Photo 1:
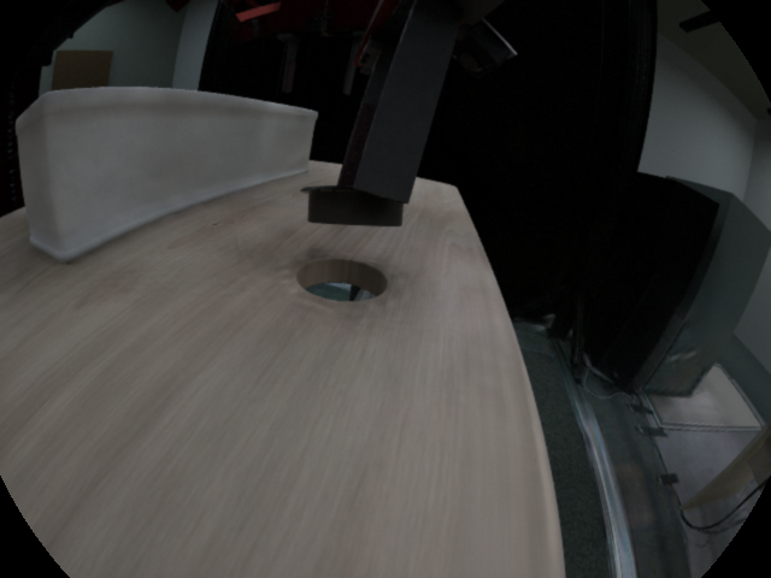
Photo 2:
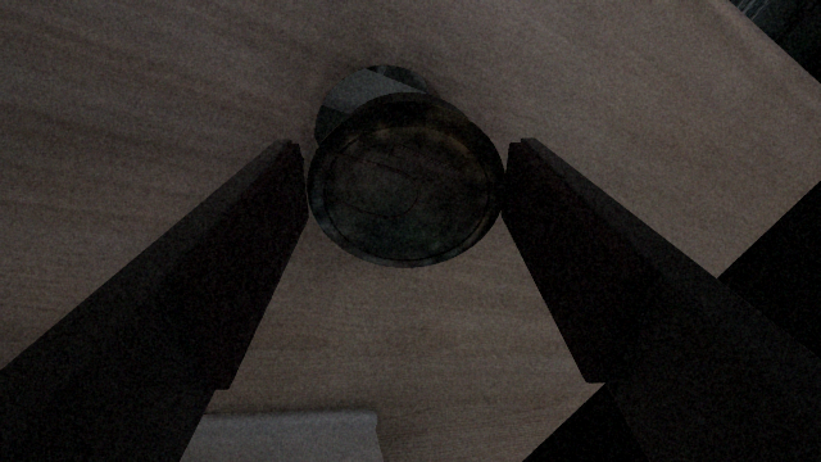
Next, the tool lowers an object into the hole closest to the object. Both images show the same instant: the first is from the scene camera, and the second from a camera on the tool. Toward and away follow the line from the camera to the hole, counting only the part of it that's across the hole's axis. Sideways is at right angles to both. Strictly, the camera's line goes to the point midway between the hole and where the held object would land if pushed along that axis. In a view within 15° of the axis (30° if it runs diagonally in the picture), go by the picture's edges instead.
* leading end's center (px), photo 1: (354, 223)
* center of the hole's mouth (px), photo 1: (342, 276)
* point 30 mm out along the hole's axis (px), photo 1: (349, 217)
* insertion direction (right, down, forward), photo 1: [-0.16, 0.87, 0.47]
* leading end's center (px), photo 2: (407, 167)
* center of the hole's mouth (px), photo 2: (383, 136)
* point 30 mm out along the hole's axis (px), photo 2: (407, 181)
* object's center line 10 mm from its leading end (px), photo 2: (407, 188)
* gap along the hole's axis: 27 mm
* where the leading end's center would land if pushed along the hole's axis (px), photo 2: (384, 128)
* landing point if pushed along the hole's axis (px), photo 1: (348, 277)
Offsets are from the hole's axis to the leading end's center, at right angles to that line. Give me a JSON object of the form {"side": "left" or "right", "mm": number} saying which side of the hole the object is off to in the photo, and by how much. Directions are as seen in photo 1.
{"side": "right", "mm": 3}
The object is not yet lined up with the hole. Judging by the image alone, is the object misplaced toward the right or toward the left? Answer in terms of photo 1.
Toward the right
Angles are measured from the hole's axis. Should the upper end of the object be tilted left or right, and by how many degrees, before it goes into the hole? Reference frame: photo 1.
Right, 5 degrees
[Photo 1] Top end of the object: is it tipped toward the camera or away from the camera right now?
away
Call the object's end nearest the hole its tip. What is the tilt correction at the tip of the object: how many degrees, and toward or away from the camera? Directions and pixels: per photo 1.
14° away from the camera
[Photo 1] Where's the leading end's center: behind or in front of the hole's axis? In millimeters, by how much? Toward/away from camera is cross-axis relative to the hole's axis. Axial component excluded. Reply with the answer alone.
0 mm
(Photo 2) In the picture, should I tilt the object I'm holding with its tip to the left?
Yes
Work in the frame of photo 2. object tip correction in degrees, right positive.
-14
